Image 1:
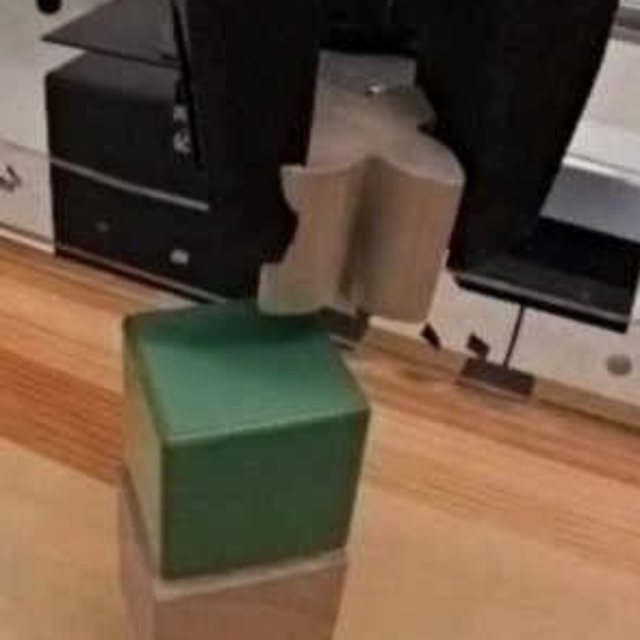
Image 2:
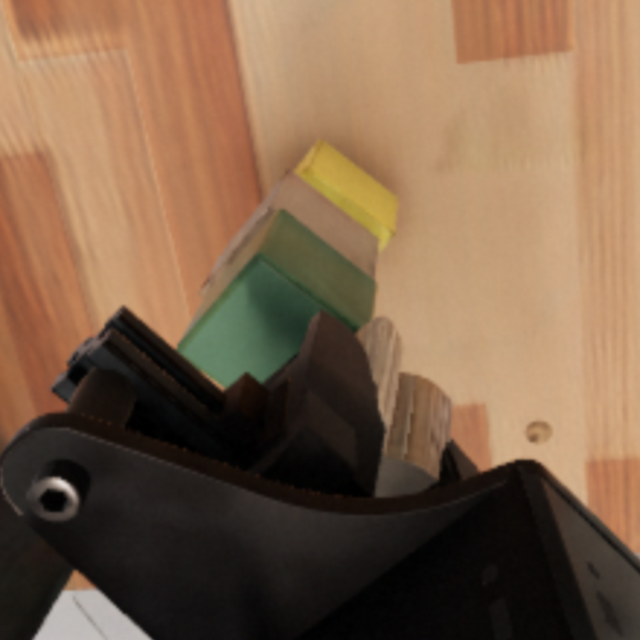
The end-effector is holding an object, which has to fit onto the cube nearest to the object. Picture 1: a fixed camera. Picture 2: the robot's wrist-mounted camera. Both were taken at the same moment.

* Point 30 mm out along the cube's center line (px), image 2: (242, 431)
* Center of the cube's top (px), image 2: (271, 347)
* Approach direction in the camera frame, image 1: [0.03, 0.88, 0.48]
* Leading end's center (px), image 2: (368, 383)
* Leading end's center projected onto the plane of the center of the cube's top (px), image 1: (336, 302)
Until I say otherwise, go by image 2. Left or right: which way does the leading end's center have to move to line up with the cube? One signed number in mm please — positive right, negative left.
-20.0
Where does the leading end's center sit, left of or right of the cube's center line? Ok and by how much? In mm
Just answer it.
Right, 20.0 mm
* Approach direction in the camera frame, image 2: [0.04, -0.39, 0.92]
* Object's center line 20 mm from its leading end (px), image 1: (361, 151)
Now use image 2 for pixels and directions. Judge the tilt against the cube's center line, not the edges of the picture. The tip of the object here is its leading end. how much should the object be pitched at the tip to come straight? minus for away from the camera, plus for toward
-7°
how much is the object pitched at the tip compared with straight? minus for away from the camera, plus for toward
+7°
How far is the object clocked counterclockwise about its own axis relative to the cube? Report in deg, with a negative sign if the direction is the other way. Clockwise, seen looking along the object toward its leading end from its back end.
-16
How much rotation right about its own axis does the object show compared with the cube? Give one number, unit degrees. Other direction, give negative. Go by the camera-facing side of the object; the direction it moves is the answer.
16
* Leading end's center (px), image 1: (340, 265)
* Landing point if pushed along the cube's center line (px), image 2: (370, 367)
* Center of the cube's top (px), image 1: (241, 357)
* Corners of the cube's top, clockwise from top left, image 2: (257, 251), (374, 340), (284, 434), (171, 353)
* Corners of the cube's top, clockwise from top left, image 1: (119, 311), (304, 287), (377, 407), (163, 442)
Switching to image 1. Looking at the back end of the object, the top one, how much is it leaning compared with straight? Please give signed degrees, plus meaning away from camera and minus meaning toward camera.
-7°
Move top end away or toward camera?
away
